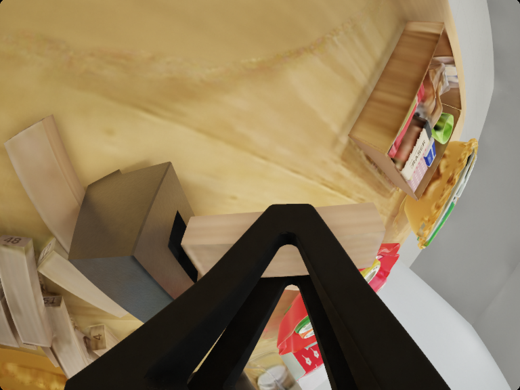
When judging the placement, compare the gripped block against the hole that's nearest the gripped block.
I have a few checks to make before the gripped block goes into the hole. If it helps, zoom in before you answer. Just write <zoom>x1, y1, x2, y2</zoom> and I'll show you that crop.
<zoom>110, 70, 420, 380</zoom>
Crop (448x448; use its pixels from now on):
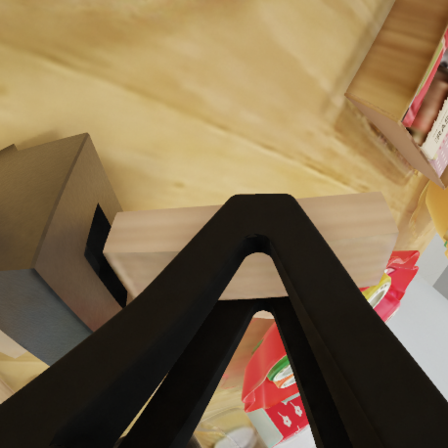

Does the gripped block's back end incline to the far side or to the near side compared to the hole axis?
Near side

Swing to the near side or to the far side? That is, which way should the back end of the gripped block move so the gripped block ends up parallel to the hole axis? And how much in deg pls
Far side, 4.9°

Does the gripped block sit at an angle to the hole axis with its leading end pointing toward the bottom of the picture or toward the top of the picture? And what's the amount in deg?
Up, 6.2°

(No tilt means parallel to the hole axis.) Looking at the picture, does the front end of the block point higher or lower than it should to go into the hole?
higher

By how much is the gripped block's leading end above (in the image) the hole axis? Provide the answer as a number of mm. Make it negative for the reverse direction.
0.0

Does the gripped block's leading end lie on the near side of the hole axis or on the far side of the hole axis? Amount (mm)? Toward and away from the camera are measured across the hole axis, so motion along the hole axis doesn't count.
Far side, 0.2 mm
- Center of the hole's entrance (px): (111, 259)
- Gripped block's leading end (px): (124, 258)
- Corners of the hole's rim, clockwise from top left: (97, 201), (130, 262), (125, 312), (83, 255)
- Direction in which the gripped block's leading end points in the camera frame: [-0.99, 0.09, 0.13]
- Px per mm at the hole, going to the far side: 1.4
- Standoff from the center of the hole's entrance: 3.8 mm
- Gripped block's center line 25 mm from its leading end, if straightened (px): (217, 244)
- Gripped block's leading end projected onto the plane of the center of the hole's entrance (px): (111, 259)
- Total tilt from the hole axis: 7.9°
